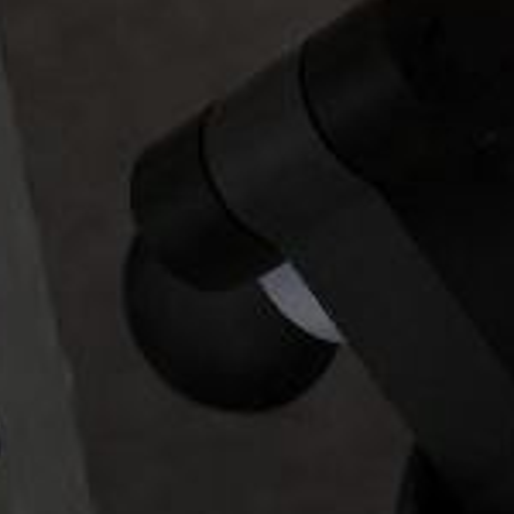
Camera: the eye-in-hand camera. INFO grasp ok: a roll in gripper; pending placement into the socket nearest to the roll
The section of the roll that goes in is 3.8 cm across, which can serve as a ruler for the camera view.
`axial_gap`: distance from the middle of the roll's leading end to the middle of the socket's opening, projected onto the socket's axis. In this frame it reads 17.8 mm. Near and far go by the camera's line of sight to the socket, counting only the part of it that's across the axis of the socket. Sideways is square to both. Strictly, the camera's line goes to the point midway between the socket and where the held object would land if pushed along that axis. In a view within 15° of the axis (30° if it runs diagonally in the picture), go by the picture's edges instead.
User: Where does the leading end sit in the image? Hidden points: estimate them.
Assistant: (340, 226)
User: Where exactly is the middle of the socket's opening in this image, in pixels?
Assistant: (239, 292)
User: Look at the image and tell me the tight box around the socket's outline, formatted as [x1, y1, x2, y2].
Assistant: [122, 181, 346, 412]
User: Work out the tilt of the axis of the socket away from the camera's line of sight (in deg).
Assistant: 33
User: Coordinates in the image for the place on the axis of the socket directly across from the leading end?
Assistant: (292, 250)
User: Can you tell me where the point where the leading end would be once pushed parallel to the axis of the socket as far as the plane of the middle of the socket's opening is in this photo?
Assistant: (287, 268)
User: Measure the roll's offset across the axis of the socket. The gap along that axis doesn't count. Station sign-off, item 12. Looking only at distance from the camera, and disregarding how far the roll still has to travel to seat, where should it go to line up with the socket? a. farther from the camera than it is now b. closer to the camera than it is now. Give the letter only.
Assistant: b
